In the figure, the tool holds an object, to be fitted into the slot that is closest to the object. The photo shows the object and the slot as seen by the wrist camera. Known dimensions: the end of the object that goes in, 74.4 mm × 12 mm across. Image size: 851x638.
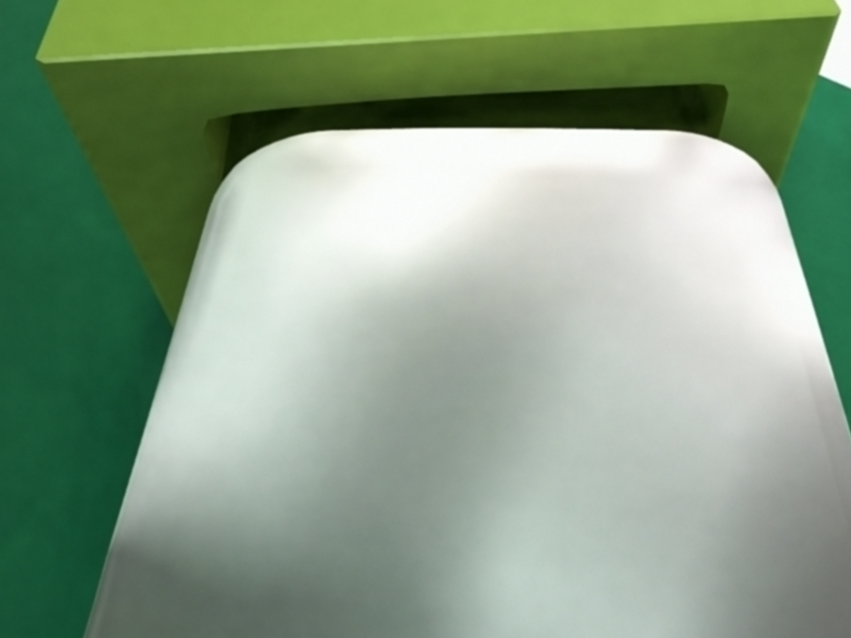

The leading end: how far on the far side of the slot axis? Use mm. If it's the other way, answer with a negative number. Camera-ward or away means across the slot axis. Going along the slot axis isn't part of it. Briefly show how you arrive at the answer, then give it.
Leading end at (499, 150), slot at (476, 133)
Gap along the axis ≈ 8.7 mm
Pushed straight in, it lands at (493, 108)
Its miss has a component of 22.6 px towards the camera
Scale that way ≈ 4.73 px/mm
Offset = 22.6 / 4.73 = 4.8 mm
So: -4.8

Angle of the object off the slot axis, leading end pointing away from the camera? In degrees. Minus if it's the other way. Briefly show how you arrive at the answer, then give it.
If it were straight, the object would be seen about 46° from end-on
It's seen about 46° from end-on
Its rear end leans 46 - 46 = 0°
So: 0

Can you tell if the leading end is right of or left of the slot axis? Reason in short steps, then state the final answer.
Leading end at (499, 150), slot at (476, 133)
Gap along the axis ≈ 8.7 mm
Pushed straight in, it lands at (493, 108)
Its miss has a component of 20.2 px right
Scale that way ≈ 6.63 px/mm
Offset = 20.2 / 6.63 = 3.0 mm
So: right

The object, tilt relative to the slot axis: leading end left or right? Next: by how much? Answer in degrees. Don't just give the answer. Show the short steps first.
Leading end at (499, 150)
50 mm back along its center line: (504, 500)
If it were straight, that would be at (551, 497)
The difference has a component of 46.8 px left
At about 9.75 px/mm, that's 46.8 / 9.75 = 4.8 mm
Its rear end leans asin(4.8 / 50) = 6° that way, so its leading end points right
So: 6 degrees right

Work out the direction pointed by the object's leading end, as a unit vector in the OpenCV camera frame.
[-0.05, -0.73, 0.69]
